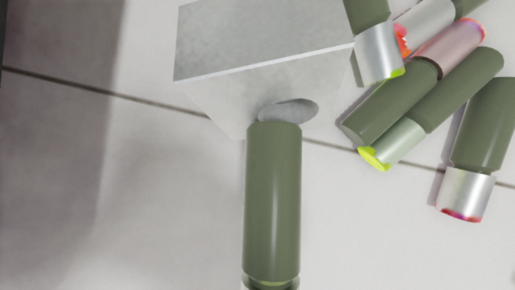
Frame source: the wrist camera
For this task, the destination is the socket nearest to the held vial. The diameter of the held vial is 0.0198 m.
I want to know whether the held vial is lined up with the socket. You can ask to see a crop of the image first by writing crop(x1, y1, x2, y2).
crop(110, 30, 370, 290)
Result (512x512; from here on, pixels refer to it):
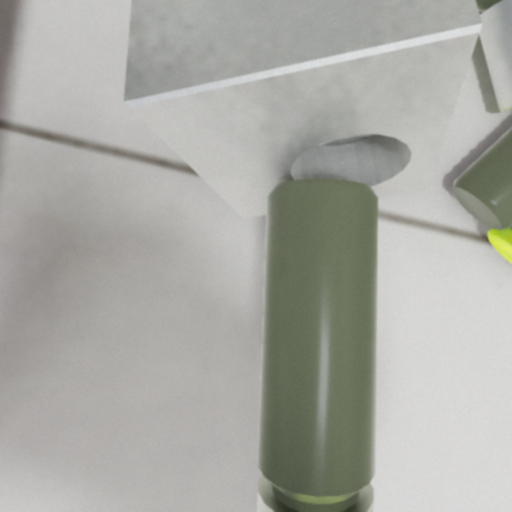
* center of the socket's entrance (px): (349, 167)
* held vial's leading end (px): (322, 189)
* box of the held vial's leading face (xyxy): [269, 177, 376, 197]
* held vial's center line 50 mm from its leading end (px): (315, 480)
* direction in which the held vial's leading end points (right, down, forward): [0.03, -1.00, 0.09]
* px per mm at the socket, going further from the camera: 2.5
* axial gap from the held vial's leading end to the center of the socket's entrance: 4 mm
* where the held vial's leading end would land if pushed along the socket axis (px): (320, 171)
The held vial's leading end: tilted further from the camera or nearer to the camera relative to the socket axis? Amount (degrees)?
nearer, 13 deg
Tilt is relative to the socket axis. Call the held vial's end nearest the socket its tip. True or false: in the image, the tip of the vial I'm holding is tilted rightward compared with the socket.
True
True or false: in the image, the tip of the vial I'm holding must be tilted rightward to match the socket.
False
